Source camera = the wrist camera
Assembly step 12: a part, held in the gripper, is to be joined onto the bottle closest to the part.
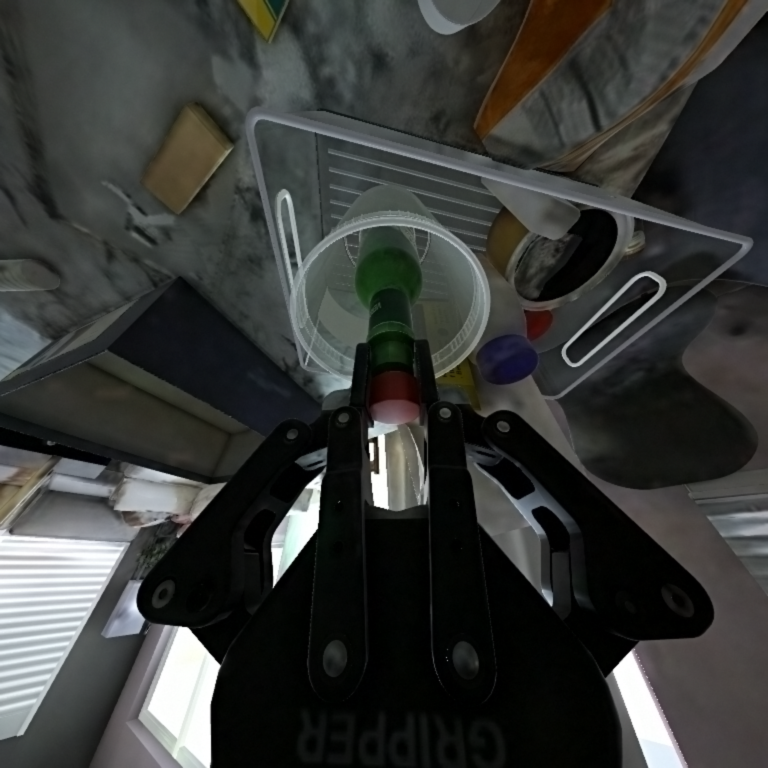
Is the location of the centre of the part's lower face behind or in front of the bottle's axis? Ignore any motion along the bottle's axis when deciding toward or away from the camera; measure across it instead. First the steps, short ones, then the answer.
Leading end at (393, 386), bottle at (392, 376)
Gap along the axis ≈ 2.8 mm
Pushed straight on, it lands at (393, 381)
Its miss has a component of 5.0 px away from the viewer
Scale that way ≈ 1.35 px/mm
Offset = 5.0 / 1.35 = 3.7 mm
=> behind
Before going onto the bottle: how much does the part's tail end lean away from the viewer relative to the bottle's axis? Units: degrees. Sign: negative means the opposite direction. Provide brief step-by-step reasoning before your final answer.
If it were straight, the part would be seen about 52° from end-on
It's seen about 54° from end-on
Its tail end leans 54 - 52 = 2° away from the viewer, so its leading end points toward the viewer
=> 2
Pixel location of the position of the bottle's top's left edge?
(370, 377)
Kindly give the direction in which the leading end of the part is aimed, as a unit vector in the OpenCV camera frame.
[0.00, -0.80, 0.60]
